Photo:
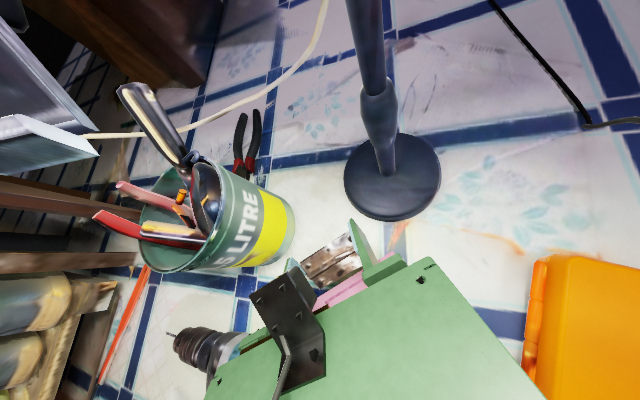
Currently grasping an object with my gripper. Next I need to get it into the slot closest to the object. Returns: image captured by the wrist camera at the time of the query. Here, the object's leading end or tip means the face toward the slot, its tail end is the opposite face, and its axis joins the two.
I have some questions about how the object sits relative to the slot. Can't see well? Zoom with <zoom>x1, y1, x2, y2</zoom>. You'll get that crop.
<zoom>270, 210, 390, 330</zoom>
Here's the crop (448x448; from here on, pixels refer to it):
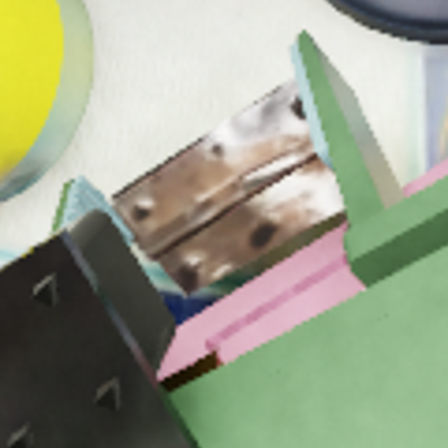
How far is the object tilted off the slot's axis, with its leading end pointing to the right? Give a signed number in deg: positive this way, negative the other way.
-1
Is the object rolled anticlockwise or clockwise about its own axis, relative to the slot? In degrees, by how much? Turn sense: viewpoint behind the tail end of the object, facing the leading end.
clockwise, 4°
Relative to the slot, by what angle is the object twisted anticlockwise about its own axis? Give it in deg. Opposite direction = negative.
-4
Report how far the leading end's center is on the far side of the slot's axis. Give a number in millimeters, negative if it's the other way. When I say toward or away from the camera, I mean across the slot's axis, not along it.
7.7
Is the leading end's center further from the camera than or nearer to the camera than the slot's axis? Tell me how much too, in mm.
further, 7.7 mm
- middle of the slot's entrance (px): (315, 278)
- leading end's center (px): (286, 241)
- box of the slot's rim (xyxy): [206, 209, 431, 345]
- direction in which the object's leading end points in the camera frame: [0.58, 0.81, 0.09]
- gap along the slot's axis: 9.5 mm
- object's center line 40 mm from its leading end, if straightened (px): (203, 134)
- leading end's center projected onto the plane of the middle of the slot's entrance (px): (305, 266)
